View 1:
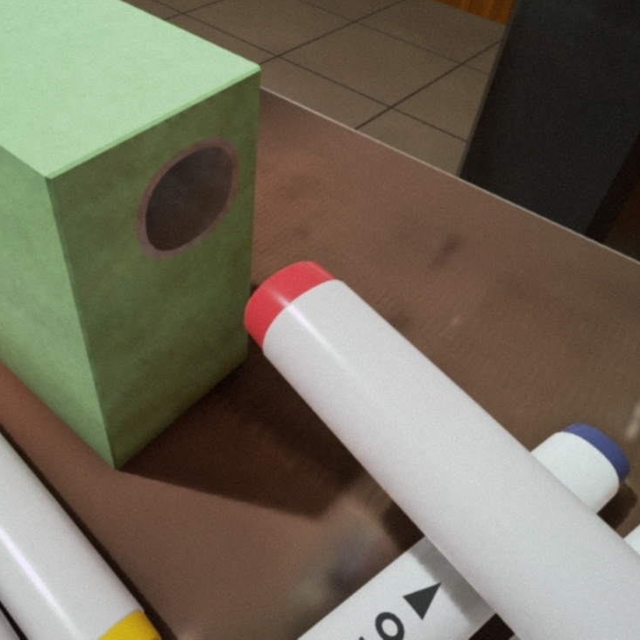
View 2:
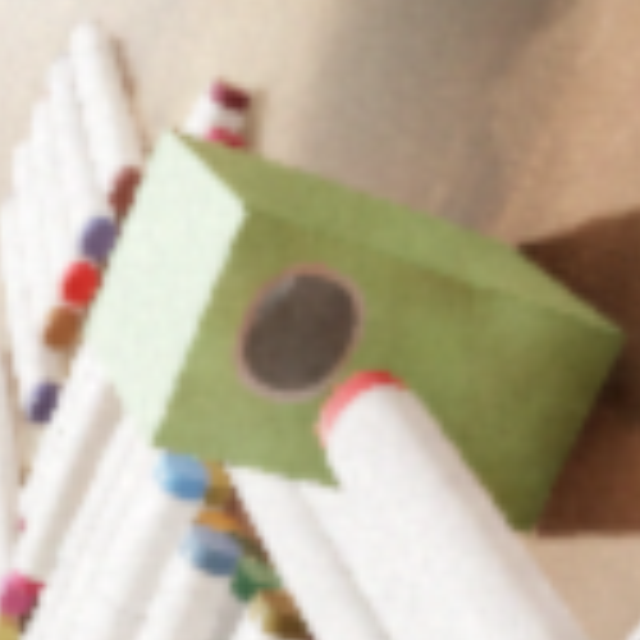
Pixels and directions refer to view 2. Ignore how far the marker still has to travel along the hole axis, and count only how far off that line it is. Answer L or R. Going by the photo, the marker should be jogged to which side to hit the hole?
L
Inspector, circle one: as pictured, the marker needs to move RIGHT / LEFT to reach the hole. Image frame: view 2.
Left
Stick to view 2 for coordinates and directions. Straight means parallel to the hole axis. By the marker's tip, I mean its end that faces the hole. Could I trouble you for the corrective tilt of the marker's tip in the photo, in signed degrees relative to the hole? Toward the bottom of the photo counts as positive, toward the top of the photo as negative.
+11°
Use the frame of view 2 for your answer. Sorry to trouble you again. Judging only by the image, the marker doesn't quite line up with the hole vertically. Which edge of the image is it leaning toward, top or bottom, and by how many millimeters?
Bottom, 4.7 mm
